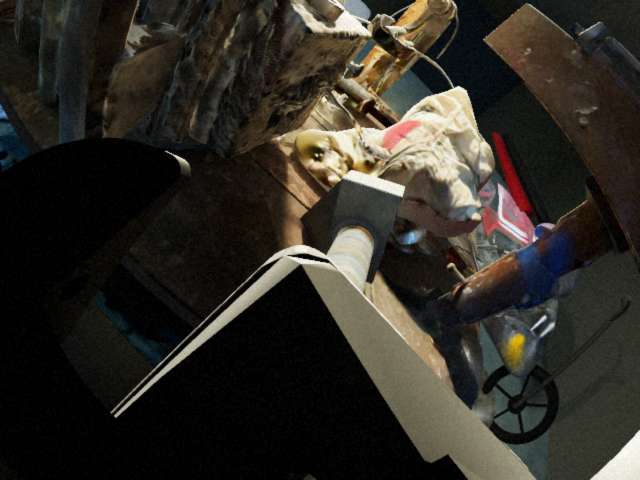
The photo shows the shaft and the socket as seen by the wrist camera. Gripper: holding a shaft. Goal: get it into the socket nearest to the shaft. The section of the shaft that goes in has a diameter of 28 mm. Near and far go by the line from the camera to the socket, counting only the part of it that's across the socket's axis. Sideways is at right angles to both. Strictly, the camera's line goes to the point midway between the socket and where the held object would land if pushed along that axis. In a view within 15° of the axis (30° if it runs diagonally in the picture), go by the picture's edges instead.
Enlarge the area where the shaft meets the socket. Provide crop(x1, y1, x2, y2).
crop(300, 190, 400, 290)
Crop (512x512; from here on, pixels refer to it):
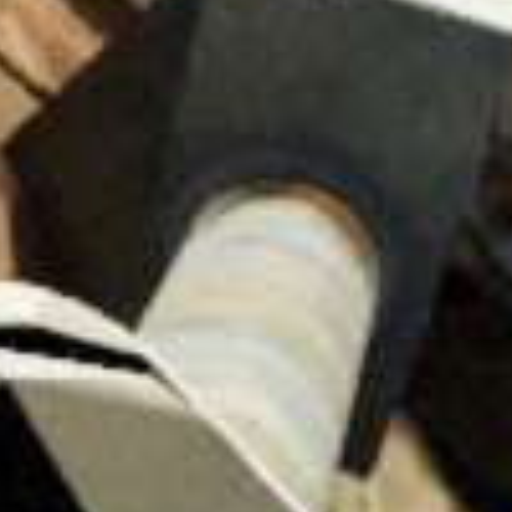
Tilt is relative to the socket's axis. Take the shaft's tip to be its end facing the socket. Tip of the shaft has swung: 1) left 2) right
1
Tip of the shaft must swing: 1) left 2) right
2
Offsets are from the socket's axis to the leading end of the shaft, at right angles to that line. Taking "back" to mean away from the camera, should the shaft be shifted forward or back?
back
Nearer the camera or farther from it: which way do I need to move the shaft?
Farther from it.
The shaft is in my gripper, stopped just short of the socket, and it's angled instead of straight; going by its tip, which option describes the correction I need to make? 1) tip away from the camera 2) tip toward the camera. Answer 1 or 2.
2
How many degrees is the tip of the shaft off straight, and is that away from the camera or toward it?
6°, away from the camera
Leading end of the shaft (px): [280, 272]
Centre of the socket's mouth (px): [278, 263]
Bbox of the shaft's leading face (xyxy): [183, 177, 379, 363]
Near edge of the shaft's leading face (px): [325, 189]
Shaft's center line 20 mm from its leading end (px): [260, 325]
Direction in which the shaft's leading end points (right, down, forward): [0.24, -0.33, 0.91]
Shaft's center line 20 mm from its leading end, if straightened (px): [246, 334]
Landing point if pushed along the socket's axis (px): [289, 256]
